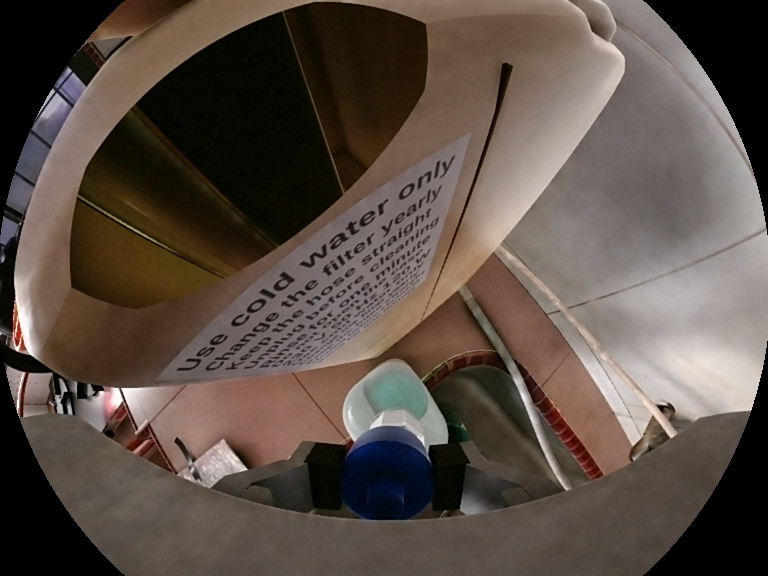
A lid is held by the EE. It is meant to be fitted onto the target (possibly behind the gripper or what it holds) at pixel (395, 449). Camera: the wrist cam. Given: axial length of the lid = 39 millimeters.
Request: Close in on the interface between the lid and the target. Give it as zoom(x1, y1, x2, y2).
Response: zoom(300, 390, 450, 540)
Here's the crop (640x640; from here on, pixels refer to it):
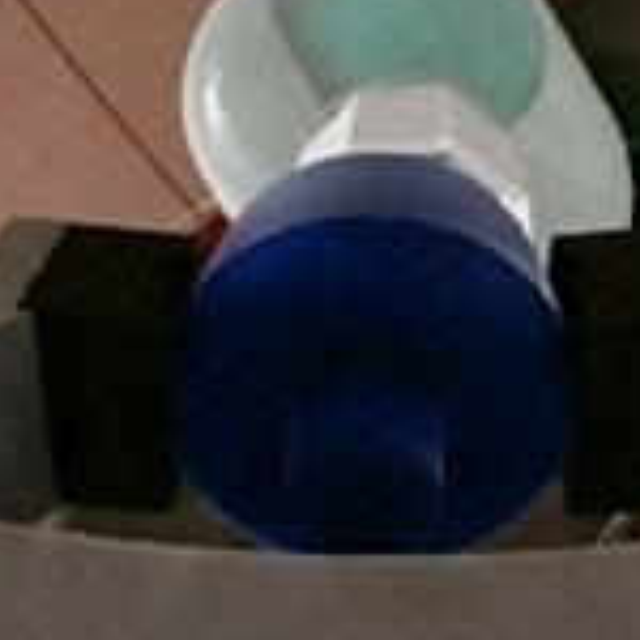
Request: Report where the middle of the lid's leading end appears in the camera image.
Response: (375, 302)
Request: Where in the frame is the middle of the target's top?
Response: (407, 252)
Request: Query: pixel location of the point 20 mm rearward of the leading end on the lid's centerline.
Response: (369, 389)
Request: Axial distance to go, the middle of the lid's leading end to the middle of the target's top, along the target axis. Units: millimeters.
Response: 3.4 mm
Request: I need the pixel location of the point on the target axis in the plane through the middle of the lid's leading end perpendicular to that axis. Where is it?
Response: (407, 265)
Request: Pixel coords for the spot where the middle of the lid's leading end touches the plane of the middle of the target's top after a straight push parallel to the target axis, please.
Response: (377, 288)
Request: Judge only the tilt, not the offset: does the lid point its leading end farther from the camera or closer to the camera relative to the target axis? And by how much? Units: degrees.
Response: 4° farther
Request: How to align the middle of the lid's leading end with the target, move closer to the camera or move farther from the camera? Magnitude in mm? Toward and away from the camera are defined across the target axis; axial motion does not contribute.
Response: 3.8 mm closer
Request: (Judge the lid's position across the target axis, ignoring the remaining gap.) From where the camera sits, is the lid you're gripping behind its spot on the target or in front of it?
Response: Behind
